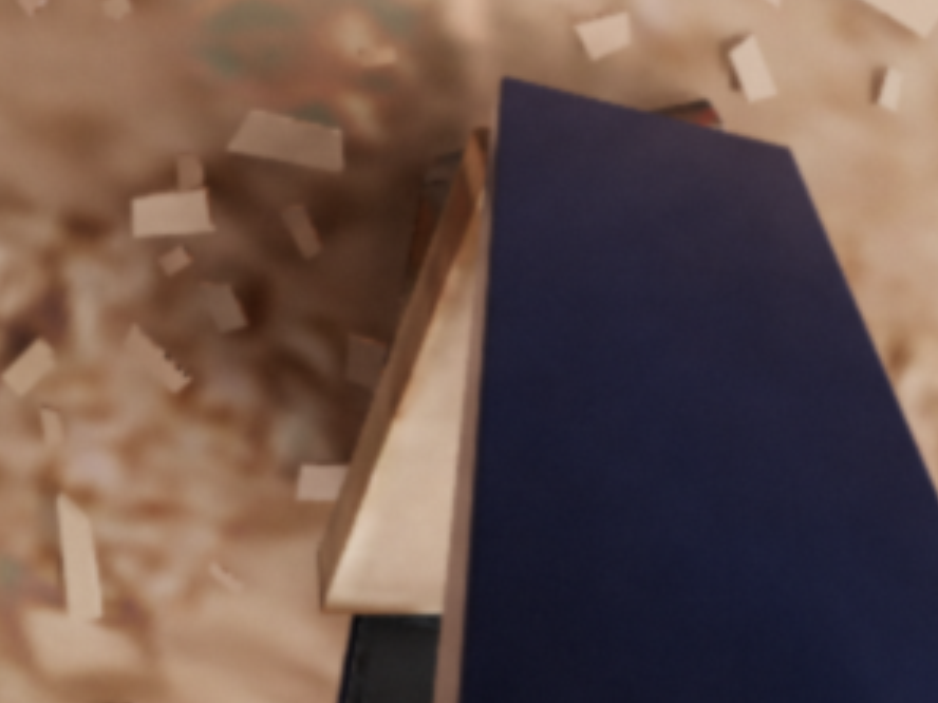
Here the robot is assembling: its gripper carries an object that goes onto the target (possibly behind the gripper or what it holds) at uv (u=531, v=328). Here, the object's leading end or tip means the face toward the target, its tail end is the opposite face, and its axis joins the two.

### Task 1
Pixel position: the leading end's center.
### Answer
(526, 370)

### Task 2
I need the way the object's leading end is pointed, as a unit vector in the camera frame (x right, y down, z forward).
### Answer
[-0.22, -0.52, 0.82]

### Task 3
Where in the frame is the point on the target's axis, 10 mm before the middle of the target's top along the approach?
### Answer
(530, 361)

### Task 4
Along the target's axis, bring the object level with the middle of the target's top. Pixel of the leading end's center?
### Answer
(527, 321)

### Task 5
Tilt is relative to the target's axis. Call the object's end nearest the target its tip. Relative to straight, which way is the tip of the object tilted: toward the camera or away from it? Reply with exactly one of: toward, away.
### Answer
toward

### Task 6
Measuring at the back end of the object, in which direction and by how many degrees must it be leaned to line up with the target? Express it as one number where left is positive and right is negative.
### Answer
+12°

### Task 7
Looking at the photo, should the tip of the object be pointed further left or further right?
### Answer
It should be pointed further right.

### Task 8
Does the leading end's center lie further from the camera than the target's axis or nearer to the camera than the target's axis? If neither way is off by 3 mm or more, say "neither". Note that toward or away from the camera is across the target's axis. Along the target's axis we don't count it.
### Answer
neither

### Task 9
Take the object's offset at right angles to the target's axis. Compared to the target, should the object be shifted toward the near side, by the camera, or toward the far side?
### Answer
Toward the far side, 1 mm.

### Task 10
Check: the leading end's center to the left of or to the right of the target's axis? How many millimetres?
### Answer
0 mm
